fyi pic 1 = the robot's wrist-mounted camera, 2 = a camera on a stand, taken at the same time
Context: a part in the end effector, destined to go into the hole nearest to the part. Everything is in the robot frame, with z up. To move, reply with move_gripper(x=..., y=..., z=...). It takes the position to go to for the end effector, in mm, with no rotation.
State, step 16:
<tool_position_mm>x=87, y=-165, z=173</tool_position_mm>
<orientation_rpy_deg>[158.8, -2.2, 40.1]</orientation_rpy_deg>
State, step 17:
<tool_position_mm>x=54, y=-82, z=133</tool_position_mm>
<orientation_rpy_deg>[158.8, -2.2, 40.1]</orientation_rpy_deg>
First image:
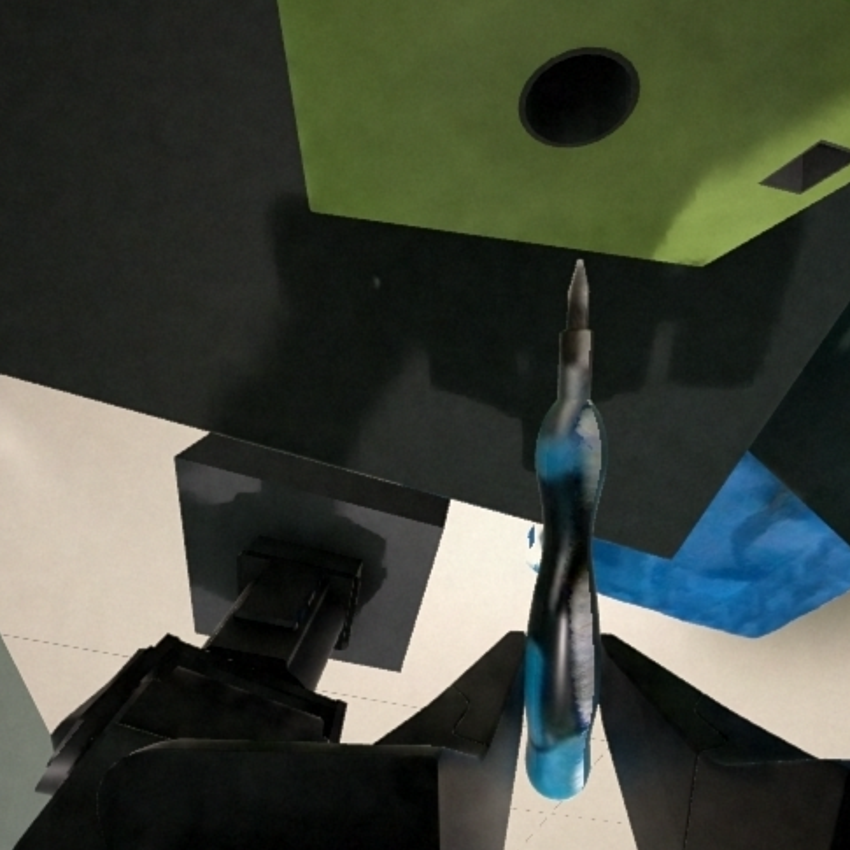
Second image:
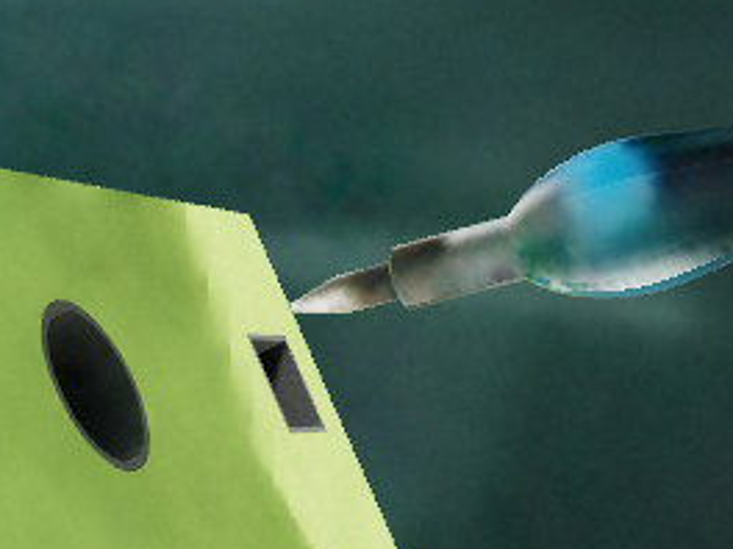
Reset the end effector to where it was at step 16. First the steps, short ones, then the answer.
Now at x=54, y=-82, z=133
Move by x=33, y=-83, z=40
x: 54 + 33 = 87
y: -82 - 83 = -165
z: 133 + 40 = 173
Answer: move_gripper(x=87, y=-165, z=173)
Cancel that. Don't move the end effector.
move_gripper(x=54, y=-82, z=133)
